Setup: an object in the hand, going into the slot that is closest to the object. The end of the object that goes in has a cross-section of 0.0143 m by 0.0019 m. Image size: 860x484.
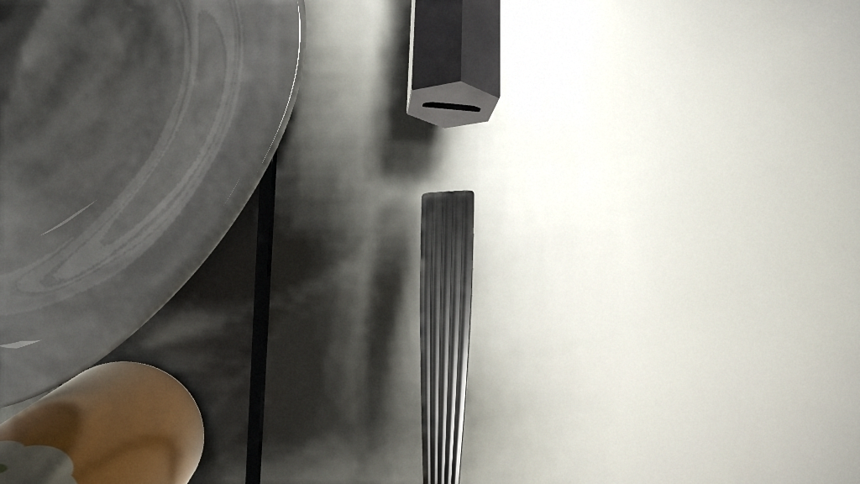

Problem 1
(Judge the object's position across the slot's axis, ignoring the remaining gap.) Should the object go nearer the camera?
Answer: Yes
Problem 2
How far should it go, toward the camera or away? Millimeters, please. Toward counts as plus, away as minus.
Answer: +6 mm
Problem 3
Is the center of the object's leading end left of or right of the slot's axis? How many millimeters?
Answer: 1 mm left
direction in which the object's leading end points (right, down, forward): [0.03, -0.95, 0.31]
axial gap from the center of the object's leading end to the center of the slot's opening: 22 mm
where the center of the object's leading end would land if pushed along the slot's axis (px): (449, 117)
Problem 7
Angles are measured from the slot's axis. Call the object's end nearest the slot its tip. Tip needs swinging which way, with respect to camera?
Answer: Toward the camera.
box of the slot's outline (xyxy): [422, 102, 480, 111]
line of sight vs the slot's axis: 62°
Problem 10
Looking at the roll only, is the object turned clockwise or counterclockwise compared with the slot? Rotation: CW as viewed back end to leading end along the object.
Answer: counterclockwise
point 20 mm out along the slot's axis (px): (450, 176)
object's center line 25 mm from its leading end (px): (446, 282)
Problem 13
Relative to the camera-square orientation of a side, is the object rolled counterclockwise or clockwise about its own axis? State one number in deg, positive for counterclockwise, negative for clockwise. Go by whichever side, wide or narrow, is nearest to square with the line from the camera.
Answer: +11
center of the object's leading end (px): (447, 191)
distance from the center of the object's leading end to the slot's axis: 6 mm
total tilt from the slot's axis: 2°
